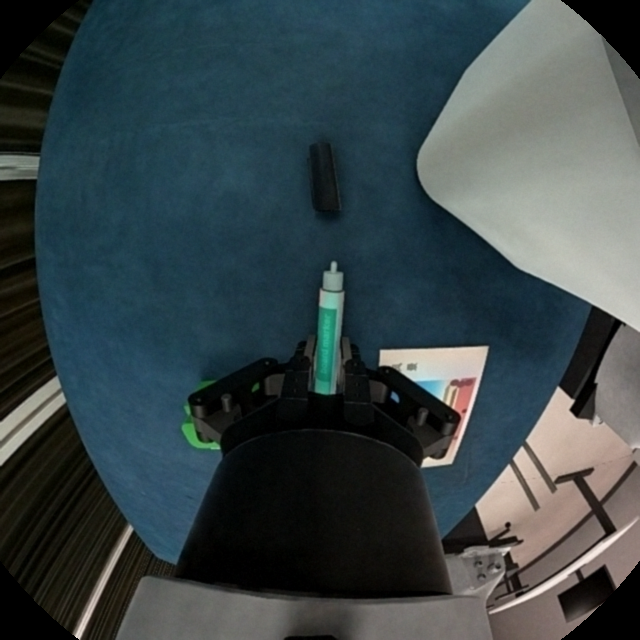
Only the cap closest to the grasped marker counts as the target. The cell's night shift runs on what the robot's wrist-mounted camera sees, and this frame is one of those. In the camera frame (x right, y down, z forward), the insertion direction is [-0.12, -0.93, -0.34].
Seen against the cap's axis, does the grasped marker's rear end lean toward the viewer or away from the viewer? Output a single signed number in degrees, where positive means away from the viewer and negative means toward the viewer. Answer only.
-2
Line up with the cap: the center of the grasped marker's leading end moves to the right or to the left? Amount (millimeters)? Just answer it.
left, 0.3 mm
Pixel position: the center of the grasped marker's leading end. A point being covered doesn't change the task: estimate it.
[334, 261]
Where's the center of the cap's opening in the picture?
[328, 210]
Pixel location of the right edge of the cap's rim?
[339, 209]
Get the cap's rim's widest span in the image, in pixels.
22 px
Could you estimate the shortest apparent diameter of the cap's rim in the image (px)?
1 px
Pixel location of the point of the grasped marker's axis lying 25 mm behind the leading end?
[331, 298]
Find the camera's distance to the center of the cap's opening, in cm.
17.9 cm
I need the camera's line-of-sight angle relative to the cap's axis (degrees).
88 deg
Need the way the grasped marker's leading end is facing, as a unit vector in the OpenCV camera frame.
[0.05, -0.94, -0.33]
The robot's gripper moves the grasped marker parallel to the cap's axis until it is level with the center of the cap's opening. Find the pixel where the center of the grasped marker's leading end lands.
[328, 210]
